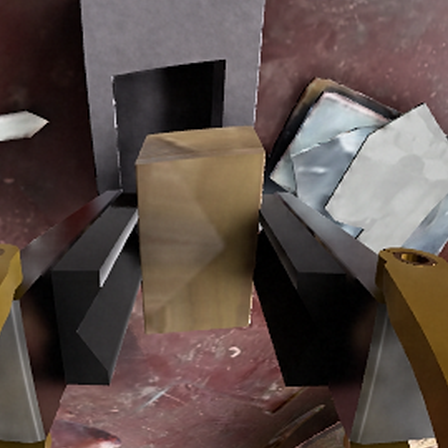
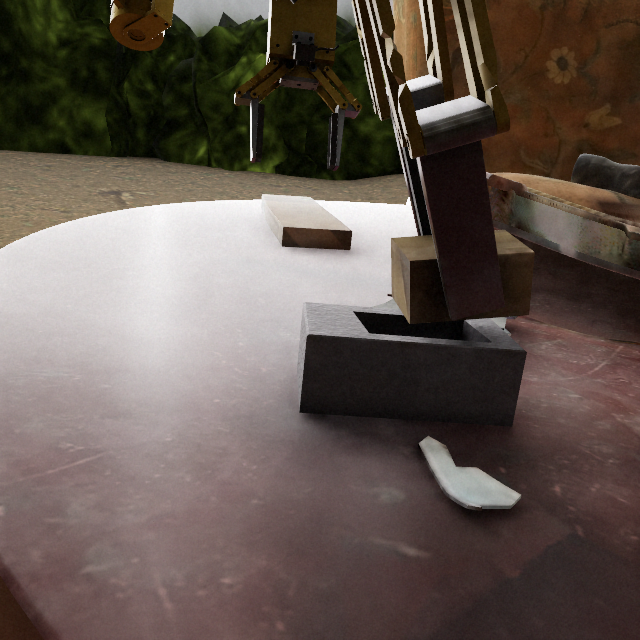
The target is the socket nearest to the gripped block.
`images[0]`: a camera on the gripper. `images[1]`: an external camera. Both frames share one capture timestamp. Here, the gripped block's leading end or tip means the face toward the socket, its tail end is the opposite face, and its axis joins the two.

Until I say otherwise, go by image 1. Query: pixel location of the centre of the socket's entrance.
(170, 148)

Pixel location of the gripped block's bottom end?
(197, 208)

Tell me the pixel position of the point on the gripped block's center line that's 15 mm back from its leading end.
(198, 229)

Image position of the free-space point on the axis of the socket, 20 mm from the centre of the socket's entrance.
(178, 180)

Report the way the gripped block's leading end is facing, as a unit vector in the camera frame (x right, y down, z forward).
[-0.02, -0.58, 0.81]

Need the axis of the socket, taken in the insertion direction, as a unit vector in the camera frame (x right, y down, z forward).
[-0.17, -0.70, 0.69]

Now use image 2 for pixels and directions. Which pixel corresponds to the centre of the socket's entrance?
(419, 326)

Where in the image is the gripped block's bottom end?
(457, 305)

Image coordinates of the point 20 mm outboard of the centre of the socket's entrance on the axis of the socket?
(426, 281)

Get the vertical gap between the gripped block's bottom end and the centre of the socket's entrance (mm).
8.7

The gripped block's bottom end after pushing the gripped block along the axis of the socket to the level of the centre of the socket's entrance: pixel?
(454, 324)

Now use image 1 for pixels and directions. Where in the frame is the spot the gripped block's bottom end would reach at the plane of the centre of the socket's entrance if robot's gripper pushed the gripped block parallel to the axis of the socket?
(193, 194)

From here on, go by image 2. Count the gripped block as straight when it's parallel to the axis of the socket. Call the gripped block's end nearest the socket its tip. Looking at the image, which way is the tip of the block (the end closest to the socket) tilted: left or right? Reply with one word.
right

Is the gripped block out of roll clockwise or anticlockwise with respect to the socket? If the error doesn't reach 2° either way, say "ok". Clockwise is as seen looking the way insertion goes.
ok

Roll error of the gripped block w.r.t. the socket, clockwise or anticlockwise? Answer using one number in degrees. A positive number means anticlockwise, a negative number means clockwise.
-1

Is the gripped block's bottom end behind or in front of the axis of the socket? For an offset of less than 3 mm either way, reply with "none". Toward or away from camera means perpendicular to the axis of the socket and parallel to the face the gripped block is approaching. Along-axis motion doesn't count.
behind

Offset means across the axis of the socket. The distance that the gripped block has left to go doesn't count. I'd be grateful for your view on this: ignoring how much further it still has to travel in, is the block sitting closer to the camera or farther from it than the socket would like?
farther

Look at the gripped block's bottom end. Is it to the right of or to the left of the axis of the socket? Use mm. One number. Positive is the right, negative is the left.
14.4

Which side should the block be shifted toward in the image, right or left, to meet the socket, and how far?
Left, 14.4 mm

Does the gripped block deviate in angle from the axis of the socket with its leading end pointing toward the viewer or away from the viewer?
away

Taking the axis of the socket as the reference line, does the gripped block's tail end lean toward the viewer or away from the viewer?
toward
